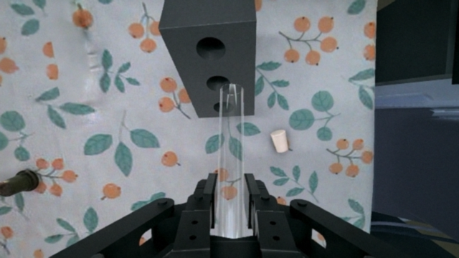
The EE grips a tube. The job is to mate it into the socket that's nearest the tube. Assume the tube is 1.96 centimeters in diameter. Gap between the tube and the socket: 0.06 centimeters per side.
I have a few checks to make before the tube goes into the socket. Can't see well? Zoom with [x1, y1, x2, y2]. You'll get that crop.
[170, 50, 290, 170]
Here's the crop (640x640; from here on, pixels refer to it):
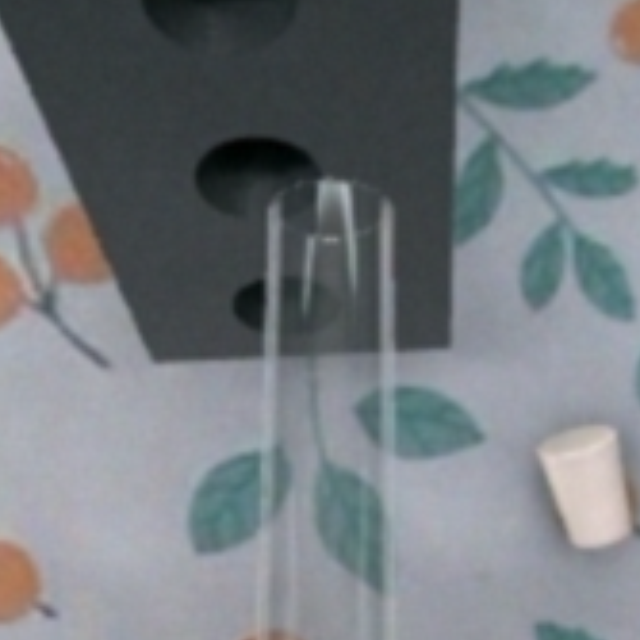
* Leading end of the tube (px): [330, 209]
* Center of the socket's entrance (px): [259, 180]
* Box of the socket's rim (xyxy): [194, 136, 323, 220]
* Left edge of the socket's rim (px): [194, 179]
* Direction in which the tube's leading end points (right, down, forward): [0.01, -0.95, 0.31]
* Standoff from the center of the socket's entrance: 4.5 mm
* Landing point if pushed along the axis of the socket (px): [330, 187]
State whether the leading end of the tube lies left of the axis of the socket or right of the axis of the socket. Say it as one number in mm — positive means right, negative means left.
11.6
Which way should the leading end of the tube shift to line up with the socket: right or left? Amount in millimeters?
Left, 11.6 mm
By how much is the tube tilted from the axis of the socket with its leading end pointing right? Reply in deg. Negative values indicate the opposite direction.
0
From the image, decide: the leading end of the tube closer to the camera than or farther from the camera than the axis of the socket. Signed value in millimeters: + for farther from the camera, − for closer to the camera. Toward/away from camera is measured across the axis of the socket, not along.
1.3
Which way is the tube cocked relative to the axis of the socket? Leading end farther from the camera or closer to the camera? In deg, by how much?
Closer, 9 deg
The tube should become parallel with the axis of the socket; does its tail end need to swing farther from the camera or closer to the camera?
Closer
